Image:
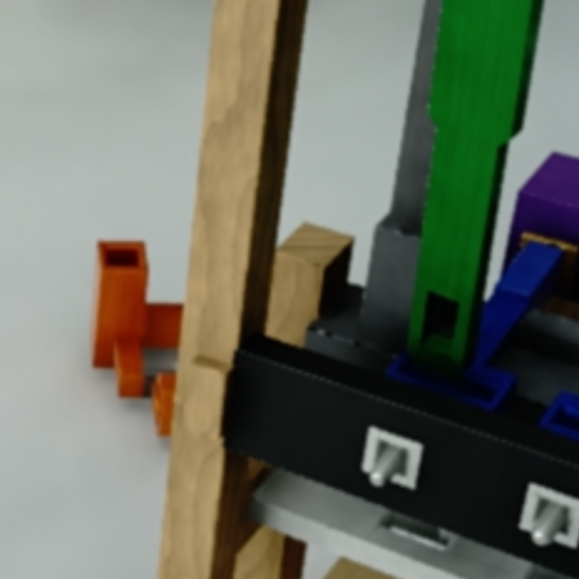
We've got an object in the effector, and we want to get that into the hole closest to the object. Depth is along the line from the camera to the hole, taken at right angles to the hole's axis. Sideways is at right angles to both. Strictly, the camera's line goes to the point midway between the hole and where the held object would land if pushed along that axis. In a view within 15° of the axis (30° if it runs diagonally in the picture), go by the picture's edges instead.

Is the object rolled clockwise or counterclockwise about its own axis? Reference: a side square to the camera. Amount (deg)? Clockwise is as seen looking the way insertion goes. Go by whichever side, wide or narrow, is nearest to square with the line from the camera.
clockwise, 24°

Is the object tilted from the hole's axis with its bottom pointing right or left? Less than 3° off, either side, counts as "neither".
neither

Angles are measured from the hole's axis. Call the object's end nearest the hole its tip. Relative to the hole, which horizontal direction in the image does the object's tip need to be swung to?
Left

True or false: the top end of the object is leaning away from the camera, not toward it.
False

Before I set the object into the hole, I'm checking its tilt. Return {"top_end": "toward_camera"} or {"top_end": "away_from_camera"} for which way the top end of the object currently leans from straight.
{"top_end": "toward_camera"}
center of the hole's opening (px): (449, 377)
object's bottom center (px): (437, 372)
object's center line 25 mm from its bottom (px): (453, 269)
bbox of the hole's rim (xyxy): [399, 354, 500, 400]
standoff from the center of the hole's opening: 0.9 mm
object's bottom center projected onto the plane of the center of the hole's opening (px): (437, 376)
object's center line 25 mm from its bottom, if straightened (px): (458, 263)
